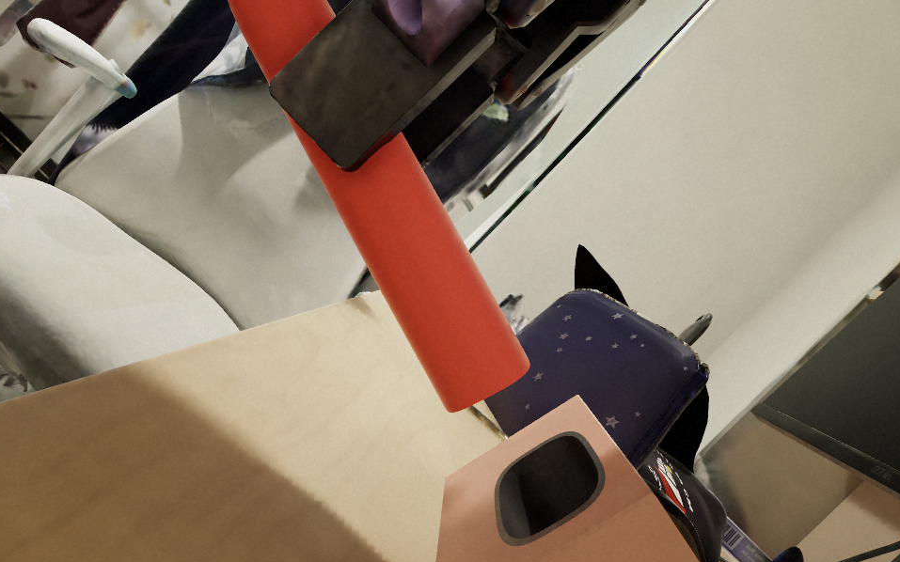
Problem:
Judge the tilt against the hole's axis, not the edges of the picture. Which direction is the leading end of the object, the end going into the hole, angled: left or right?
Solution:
left
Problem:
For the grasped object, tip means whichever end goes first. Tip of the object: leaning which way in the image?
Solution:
Left
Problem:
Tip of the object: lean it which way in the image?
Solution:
Right
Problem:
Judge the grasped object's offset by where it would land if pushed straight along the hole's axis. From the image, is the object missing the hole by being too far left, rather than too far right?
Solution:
No
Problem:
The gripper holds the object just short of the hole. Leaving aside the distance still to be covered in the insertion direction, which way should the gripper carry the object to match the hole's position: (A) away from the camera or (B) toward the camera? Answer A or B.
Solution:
B
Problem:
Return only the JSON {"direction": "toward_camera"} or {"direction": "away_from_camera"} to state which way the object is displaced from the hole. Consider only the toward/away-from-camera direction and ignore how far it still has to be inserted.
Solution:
{"direction": "away_from_camera"}
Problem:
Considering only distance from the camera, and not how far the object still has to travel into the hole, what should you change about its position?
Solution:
Move it closer to the camera
